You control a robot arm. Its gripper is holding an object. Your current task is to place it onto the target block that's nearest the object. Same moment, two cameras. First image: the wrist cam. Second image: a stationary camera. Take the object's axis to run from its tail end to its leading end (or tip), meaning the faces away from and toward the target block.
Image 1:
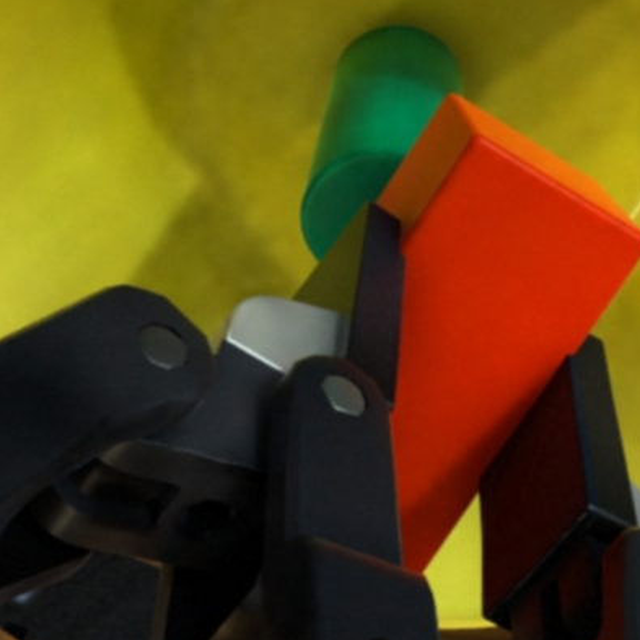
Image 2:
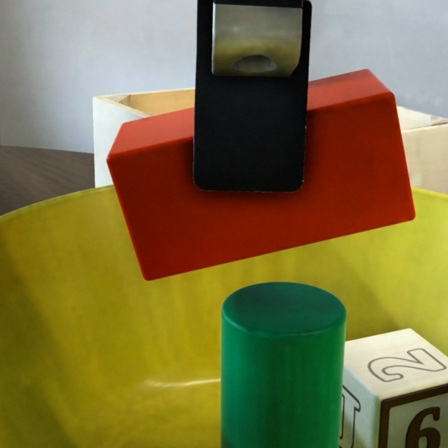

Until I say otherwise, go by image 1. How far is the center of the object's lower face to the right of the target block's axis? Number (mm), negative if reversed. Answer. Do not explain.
7.1

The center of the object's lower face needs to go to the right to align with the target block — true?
No

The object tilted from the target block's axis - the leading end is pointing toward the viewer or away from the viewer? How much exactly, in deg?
Away, 13.2°

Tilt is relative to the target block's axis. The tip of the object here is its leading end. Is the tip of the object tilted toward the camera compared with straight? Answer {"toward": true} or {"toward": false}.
{"toward": false}

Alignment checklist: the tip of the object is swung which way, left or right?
left

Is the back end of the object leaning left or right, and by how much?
Right, 6.6°

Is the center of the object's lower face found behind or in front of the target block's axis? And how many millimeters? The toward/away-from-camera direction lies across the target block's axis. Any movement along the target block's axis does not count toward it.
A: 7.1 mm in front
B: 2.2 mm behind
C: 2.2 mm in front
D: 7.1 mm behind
B

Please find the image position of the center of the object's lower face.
(420, 290)

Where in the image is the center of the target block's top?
(382, 223)

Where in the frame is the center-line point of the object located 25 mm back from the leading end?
(440, 360)

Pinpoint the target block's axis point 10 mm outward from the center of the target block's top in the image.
(379, 256)

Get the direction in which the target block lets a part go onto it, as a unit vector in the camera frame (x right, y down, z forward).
[0.01, -0.42, 0.91]

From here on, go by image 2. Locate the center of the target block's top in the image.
(284, 305)

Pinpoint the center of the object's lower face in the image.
(278, 229)

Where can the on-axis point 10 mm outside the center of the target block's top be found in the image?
(286, 265)

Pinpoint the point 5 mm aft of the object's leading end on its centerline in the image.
(273, 210)

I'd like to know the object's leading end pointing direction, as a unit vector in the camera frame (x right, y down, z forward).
[0.19, 0.92, 0.34]

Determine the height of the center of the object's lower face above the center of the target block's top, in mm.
15.6 mm

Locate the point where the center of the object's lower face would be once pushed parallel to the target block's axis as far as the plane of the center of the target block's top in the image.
(275, 292)

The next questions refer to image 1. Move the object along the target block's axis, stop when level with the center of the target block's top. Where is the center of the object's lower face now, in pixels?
(423, 237)
